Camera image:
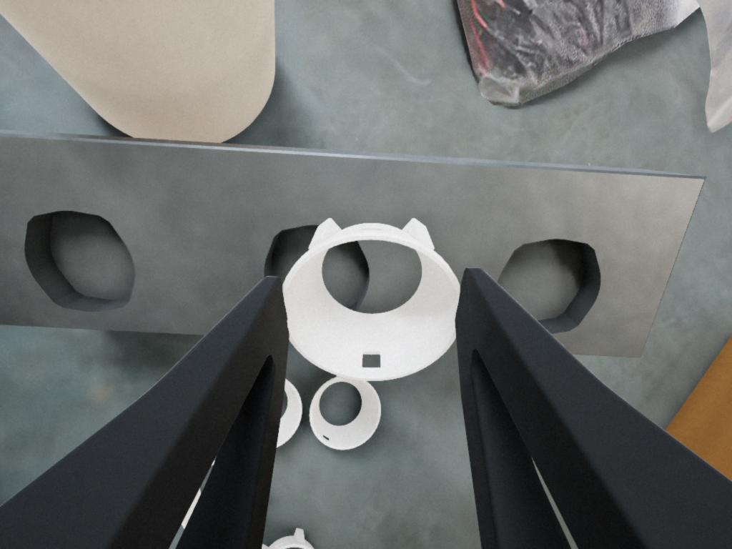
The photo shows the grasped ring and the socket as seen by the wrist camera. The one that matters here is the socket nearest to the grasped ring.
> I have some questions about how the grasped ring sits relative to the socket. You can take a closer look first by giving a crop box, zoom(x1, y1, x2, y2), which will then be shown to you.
zoom(170, 10, 590, 430)
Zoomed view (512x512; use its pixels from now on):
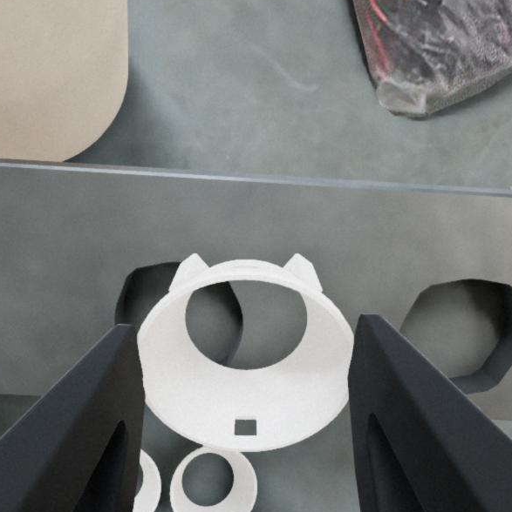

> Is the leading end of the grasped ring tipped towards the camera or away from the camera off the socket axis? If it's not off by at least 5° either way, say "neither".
Towards

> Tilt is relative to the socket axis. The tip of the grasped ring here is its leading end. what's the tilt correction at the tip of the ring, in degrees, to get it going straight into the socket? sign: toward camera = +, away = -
-11°

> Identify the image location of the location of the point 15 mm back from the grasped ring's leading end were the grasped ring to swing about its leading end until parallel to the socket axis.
(247, 351)

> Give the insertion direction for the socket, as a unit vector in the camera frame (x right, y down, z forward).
[0.00, -0.35, 0.94]

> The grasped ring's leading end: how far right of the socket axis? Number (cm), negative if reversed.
+1.53

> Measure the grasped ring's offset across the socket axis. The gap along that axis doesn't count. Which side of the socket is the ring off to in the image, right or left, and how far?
Right, 15.3 mm

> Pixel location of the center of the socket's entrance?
(179, 324)

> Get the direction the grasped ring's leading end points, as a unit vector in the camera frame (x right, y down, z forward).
[0.02, -0.52, 0.85]

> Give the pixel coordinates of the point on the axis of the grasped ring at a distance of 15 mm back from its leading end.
(245, 365)

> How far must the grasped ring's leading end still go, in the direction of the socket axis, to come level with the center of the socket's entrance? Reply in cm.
2.96 cm

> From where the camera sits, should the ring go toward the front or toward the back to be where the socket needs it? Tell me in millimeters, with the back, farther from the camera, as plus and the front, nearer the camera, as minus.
+15.2 mm

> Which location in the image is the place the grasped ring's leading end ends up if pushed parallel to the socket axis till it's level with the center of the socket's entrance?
(244, 282)

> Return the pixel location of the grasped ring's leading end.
(246, 321)
